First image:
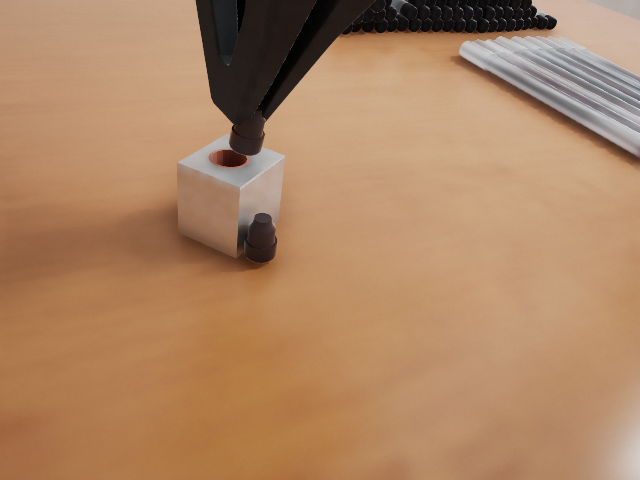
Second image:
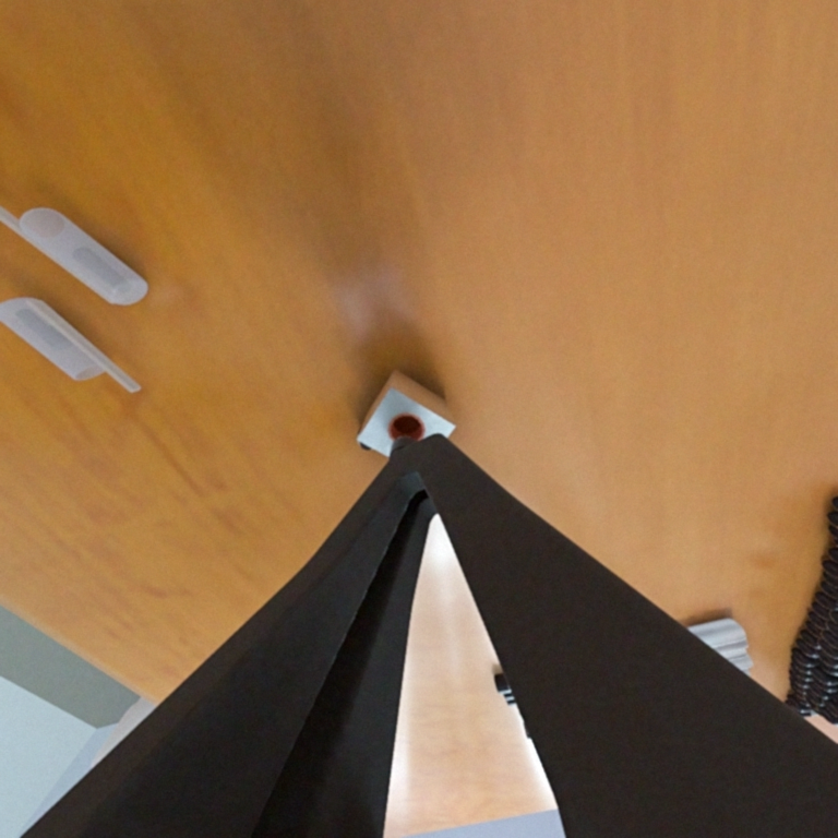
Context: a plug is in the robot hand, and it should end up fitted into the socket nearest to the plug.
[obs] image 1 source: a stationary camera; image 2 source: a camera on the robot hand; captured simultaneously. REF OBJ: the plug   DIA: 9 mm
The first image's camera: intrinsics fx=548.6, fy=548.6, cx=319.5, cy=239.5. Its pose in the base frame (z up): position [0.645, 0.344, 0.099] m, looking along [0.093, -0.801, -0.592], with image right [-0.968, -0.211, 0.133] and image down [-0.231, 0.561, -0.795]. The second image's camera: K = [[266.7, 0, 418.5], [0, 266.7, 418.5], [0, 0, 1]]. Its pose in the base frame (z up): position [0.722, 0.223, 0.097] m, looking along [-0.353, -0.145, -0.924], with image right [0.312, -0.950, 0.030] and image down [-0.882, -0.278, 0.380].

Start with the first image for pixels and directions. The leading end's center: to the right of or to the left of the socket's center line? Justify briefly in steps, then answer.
Leading end at (244, 149), socket at (229, 158)
Gap along the axis ≈ 3.3 mm
Pushed straight in, it lands at (243, 159)
Its miss has a component of 14.6 px right
Scale that way ≈ 3.63 px/mm
Offset = 14.6 / 3.63 = 4.0 mm
Answer: Right

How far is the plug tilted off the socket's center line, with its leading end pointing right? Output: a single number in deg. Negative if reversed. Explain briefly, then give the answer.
Leading end at (244, 149)
10 mm back along its center line: (251, 116)
If it were straight, that would be at (246, 115)
The difference has a component of 5.3 px right
At about 3.81 px/mm, that's 5.3 / 3.81 = 1.4 mm
Its rear end leans asin(1.4 / 10) = 8° that way, so its leading end points left
Answer: -8

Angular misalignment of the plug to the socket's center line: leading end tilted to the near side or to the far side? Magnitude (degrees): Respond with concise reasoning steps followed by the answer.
Leading end at (244, 149)
10 mm back along its center line: (251, 116)
If it were straight, that would be at (246, 115)
The difference has a component of 0.5 px to the near side
At about 1.61 px/mm, that's 0.5 / 1.61 = 0.3 mm
Its rear end leans asin(0.3 / 10) = 2° that way, so its leading end points to the far side
Answer: Far side, 2°
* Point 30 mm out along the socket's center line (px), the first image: (233, 50)
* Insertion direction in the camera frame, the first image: [-0.13, 0.80, 0.59]
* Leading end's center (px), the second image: (405, 447)
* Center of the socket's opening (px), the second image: (406, 430)
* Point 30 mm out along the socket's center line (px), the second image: (404, 493)
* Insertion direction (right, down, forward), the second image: [-0.03, -0.38, 0.92]
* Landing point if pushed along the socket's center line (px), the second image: (405, 442)
